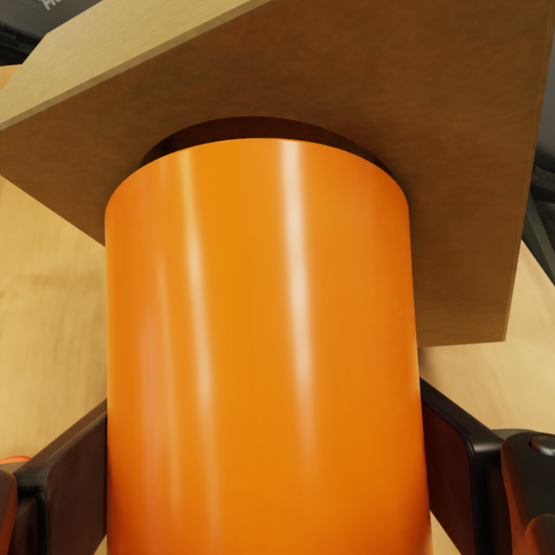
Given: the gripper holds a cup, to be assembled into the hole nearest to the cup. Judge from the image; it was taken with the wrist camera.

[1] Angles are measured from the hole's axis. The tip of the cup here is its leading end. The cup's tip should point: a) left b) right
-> b
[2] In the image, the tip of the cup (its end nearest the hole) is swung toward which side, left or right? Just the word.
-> left
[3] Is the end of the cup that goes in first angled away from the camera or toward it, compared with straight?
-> toward
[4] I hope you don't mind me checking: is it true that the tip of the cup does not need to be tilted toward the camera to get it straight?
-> Yes
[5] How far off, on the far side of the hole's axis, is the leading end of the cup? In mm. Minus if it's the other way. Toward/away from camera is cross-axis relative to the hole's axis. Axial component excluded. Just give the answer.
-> -6.0
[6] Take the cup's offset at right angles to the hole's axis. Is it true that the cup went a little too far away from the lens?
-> No
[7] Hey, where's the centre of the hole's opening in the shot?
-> (269, 232)
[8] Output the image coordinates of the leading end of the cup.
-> (262, 240)
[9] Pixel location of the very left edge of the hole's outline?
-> (134, 214)
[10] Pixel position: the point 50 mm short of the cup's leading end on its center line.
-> (270, 440)
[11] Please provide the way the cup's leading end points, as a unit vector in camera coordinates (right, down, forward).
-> [-0.07, -0.91, 0.42]
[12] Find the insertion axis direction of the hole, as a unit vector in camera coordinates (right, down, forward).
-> [0.07, -0.85, 0.53]
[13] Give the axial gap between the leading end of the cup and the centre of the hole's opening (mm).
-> 7.7 mm
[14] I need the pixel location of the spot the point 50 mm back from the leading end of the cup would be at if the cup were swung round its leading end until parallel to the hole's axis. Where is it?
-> (236, 439)
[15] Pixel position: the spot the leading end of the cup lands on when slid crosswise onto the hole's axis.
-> (267, 253)
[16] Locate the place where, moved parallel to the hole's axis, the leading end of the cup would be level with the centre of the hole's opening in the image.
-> (264, 219)
